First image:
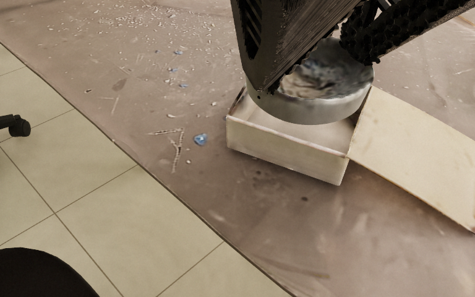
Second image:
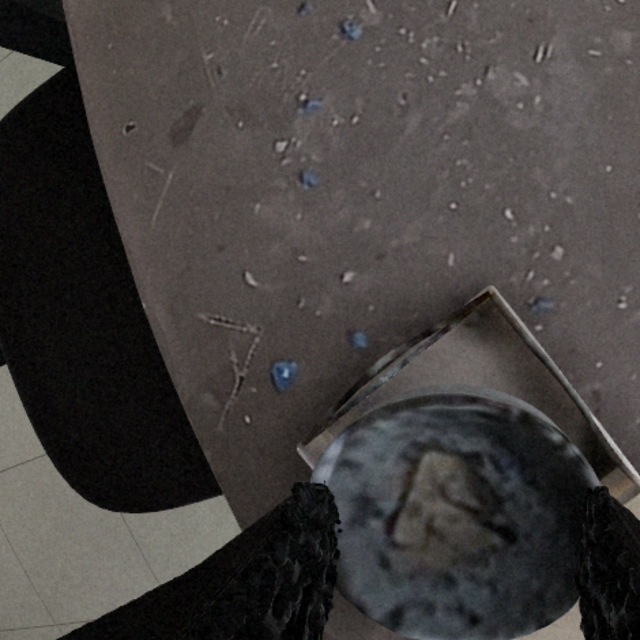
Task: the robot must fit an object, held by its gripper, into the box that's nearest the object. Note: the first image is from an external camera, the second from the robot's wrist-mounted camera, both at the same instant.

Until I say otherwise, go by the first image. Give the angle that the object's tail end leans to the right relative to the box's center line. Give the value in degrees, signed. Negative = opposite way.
1
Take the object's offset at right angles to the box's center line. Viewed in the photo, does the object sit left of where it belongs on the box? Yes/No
Yes
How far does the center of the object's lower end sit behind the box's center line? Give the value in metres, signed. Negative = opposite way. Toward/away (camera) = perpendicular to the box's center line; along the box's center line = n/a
-0.0037
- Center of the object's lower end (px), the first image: x=303, y=90
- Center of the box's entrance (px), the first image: x=303, y=101
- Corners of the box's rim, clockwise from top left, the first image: x=271, y=60, x=372, y=87, x=346, y=154, x=227, y=116
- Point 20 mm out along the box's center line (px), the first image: x=310, y=62
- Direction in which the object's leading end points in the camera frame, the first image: [-0.03, 0.71, 0.70]
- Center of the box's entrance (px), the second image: x=473, y=475
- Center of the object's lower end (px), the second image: x=456, y=503
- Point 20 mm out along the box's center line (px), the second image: x=470, y=521
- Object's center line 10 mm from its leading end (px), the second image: x=454, y=529
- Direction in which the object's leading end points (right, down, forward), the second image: [0.02, -0.20, 0.98]
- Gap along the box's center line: 0.0083 m
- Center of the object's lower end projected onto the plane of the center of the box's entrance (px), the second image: x=458, y=485
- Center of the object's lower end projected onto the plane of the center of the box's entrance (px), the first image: x=301, y=105
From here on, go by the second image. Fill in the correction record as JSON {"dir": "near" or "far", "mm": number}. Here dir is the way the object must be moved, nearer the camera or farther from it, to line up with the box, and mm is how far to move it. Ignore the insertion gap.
{"dir": "near", "mm": 2.6}
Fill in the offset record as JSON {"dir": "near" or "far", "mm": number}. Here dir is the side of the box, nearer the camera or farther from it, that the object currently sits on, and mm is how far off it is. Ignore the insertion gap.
{"dir": "far", "mm": 2.6}
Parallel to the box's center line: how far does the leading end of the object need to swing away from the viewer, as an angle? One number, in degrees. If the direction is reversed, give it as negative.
1
